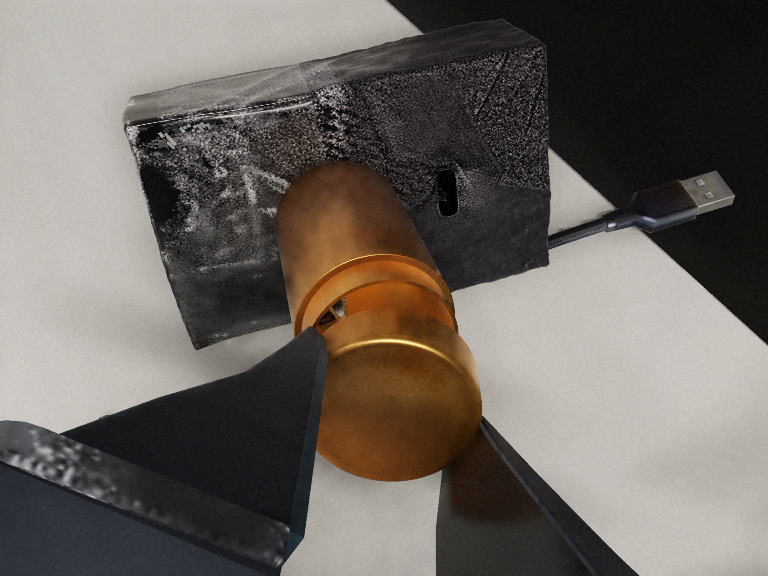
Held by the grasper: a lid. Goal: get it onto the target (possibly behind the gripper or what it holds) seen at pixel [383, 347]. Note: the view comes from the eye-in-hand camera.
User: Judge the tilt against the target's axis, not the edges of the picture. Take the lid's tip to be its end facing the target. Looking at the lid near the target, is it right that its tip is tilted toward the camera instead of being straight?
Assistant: No

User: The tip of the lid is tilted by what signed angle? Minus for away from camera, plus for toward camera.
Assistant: -4.6°

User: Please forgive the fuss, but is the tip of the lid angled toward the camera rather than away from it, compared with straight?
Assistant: No

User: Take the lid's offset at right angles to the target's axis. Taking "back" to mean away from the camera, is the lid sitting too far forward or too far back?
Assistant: too far back

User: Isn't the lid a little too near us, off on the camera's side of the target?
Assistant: No

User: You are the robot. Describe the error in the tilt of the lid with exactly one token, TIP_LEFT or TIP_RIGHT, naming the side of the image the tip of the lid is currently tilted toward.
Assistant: TIP_RIGHT

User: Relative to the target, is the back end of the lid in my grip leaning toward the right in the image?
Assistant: No
